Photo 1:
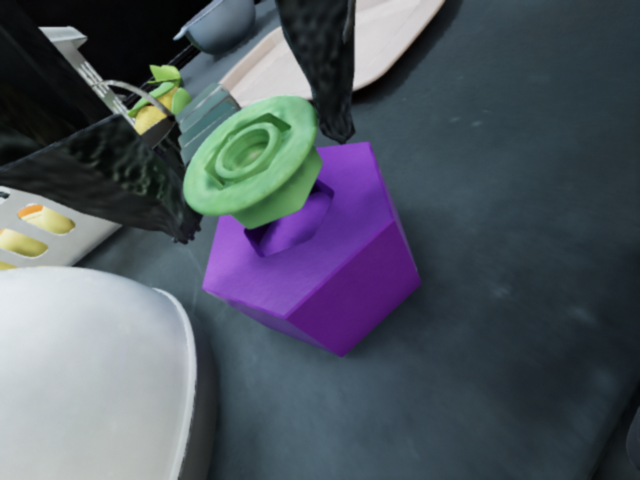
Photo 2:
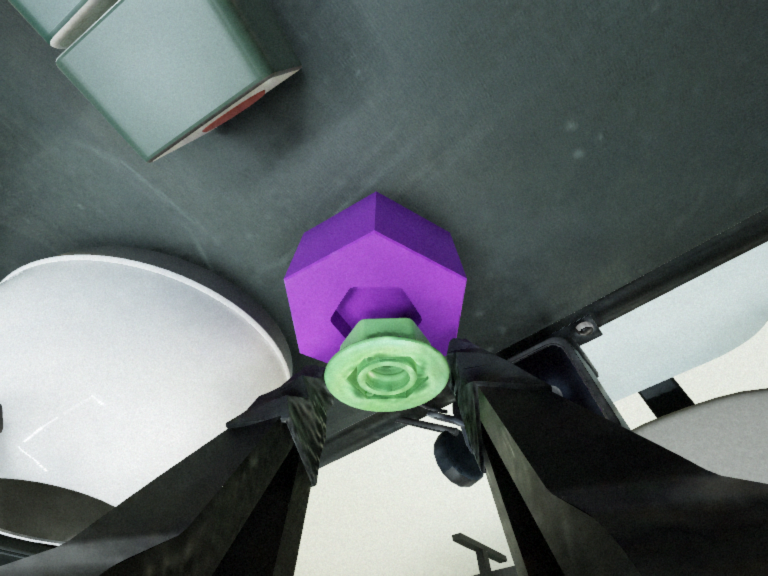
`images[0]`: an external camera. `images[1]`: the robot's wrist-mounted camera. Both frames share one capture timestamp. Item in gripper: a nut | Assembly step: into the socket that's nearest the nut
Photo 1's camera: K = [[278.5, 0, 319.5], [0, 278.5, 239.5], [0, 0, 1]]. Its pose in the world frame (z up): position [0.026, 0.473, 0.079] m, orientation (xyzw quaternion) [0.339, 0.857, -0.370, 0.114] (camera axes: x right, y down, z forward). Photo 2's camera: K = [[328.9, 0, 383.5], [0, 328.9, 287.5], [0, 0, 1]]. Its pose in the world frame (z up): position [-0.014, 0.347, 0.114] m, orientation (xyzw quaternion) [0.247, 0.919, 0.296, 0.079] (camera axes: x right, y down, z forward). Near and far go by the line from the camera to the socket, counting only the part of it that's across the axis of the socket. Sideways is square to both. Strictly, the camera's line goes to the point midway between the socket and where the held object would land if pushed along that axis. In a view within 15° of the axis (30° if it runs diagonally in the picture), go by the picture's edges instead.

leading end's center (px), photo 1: (275, 185)
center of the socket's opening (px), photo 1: (286, 212)
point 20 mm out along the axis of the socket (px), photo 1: (241, 159)
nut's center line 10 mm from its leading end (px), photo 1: (251, 156)
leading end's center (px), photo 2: (385, 344)
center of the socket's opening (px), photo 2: (376, 319)
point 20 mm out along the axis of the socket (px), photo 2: (374, 367)
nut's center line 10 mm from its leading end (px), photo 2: (386, 372)
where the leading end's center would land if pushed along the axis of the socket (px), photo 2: (385, 321)
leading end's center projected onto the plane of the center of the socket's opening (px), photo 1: (295, 210)
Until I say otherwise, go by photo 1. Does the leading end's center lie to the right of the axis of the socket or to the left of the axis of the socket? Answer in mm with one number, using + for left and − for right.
-2
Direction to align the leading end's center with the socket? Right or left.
left
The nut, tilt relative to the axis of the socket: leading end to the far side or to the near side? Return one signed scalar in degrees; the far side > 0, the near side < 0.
6
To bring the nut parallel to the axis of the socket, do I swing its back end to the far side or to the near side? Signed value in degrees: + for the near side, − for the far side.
-6
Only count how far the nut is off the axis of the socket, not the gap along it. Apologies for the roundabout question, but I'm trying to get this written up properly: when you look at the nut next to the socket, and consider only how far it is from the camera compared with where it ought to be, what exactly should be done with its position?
Move it farther from the camera
